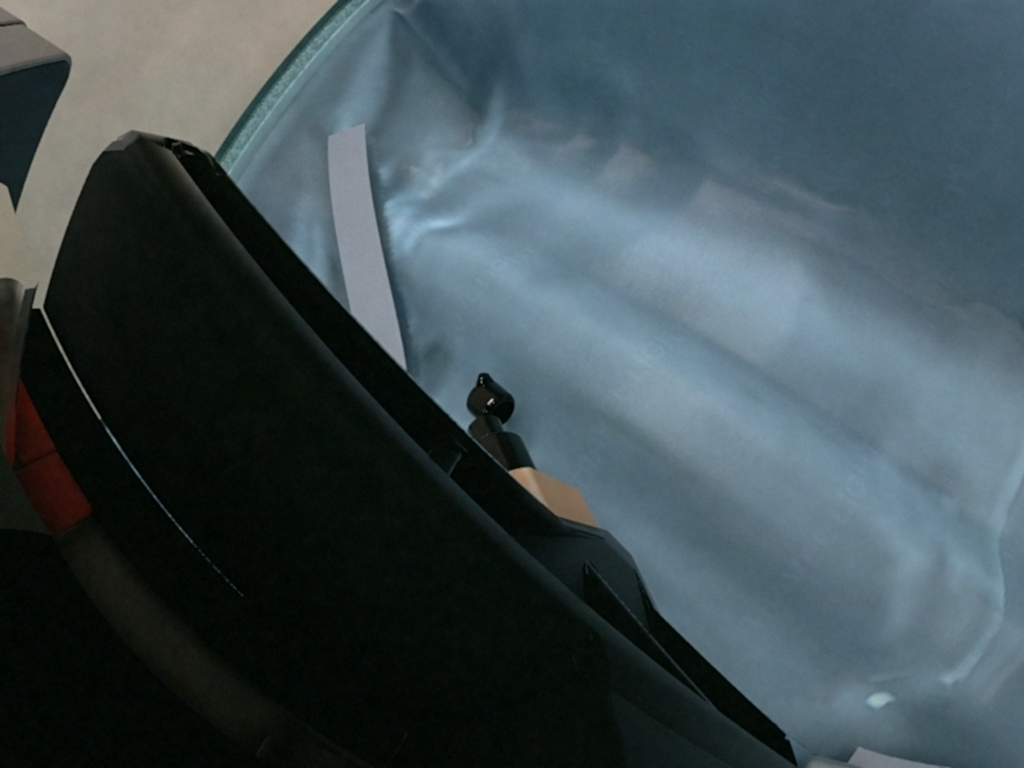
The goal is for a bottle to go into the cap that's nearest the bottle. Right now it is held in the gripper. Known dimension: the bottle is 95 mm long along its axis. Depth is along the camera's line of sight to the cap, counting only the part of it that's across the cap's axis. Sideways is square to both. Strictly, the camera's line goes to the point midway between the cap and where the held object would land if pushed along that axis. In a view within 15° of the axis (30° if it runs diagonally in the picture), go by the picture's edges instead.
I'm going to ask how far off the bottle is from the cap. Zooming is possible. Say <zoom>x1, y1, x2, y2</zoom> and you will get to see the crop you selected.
<zoom>400, 370, 520, 490</zoom>
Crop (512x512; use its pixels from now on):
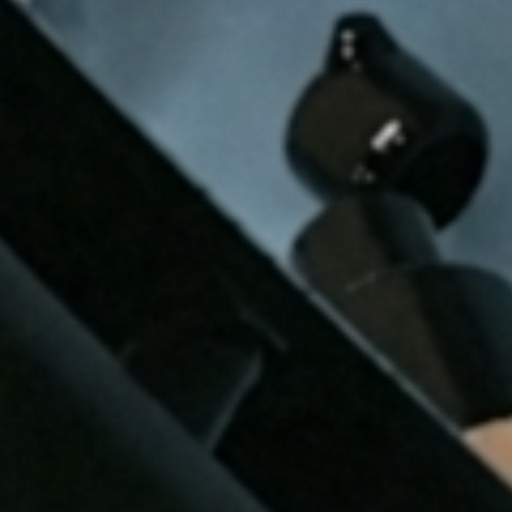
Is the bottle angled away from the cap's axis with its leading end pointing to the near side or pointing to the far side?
far side
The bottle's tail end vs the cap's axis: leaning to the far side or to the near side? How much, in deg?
near side, 9°
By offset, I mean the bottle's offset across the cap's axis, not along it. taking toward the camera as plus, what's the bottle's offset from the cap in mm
+10 mm
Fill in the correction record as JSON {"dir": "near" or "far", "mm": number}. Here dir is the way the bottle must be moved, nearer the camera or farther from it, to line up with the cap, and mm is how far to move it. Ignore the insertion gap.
{"dir": "far", "mm": 10}
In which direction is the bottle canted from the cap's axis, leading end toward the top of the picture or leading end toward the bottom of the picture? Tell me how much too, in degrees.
up, 18°
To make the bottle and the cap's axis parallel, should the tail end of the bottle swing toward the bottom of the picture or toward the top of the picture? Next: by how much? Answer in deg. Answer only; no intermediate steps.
up, 18°
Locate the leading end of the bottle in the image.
(358, 244)
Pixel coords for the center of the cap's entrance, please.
(434, 189)
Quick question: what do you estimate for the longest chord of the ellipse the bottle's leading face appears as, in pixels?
150 px
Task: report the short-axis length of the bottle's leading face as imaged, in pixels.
95 px
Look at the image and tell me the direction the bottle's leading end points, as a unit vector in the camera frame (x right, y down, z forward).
[-0.33, -0.65, 0.68]
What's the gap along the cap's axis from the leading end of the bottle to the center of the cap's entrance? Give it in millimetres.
5 mm
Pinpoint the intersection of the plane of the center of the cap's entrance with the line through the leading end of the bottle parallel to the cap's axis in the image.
(323, 210)
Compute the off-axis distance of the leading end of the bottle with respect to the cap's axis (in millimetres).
12 mm
